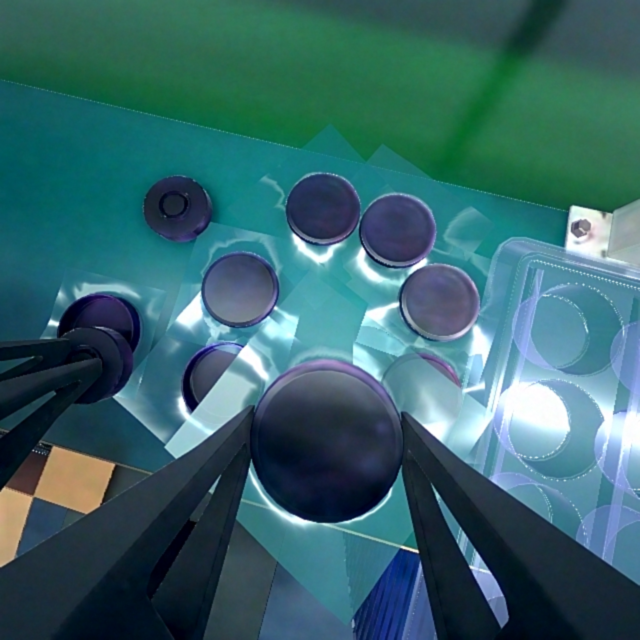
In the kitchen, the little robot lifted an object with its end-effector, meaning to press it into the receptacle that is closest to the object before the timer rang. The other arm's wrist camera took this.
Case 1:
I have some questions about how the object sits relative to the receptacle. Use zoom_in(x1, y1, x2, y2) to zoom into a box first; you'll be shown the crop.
zoom_in(0, 210, 270, 480)
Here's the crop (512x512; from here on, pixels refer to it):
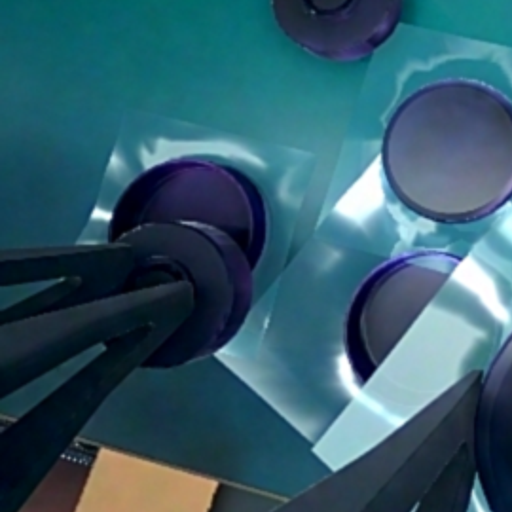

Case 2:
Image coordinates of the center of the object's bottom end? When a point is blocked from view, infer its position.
(188, 291)

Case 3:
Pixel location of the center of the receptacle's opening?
(180, 230)

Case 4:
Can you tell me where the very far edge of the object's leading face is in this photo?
(121, 292)

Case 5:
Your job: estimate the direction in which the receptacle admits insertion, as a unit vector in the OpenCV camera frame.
[0.01, 0.10, 1.00]

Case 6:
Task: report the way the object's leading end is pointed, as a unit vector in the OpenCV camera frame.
[0.01, 0.08, 1.00]

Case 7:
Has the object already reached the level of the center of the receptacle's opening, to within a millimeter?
no

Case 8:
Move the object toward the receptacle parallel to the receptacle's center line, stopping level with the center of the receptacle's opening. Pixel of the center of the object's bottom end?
(203, 289)

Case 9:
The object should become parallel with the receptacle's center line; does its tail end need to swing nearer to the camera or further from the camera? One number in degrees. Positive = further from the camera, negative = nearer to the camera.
0.2

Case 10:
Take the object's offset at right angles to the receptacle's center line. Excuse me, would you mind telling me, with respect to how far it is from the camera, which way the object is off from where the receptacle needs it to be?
Too near the camera

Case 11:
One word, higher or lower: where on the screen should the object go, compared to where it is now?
higher

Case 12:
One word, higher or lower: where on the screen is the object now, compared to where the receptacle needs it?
lower
